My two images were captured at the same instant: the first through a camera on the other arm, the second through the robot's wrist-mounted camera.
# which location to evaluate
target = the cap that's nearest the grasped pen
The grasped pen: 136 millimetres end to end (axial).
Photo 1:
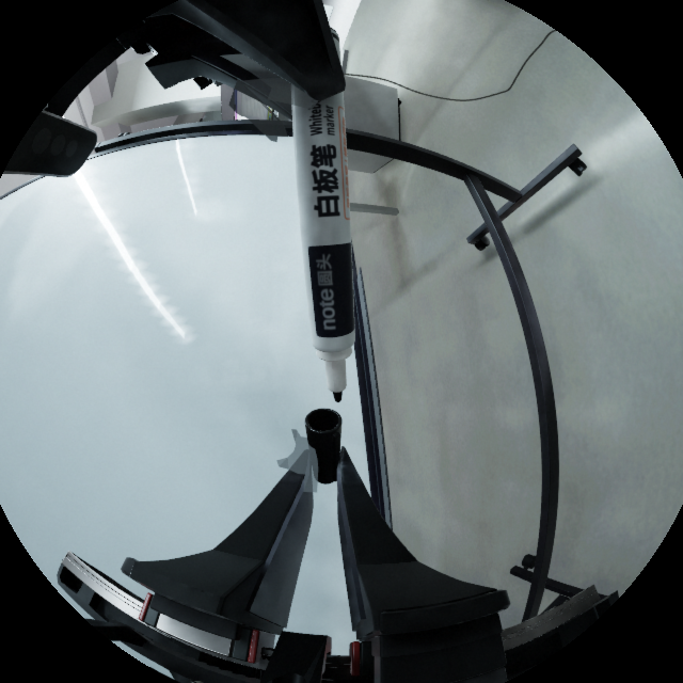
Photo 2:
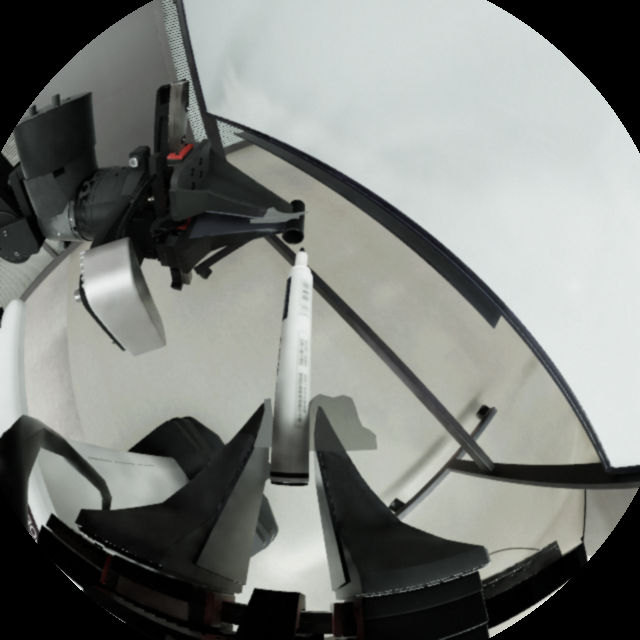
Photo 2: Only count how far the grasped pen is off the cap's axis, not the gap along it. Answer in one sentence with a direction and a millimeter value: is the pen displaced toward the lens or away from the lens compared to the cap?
It is displaced 6.6 mm away from the lens.
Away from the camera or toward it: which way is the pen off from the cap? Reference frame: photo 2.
away
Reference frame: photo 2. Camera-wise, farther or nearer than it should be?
Farther
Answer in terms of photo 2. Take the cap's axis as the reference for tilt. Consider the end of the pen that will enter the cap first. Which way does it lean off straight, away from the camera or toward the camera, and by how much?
Away from the camera, 4.2°
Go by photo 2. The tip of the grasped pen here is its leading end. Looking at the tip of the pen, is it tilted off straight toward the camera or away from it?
Away
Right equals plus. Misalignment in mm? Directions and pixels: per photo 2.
6.8 mm
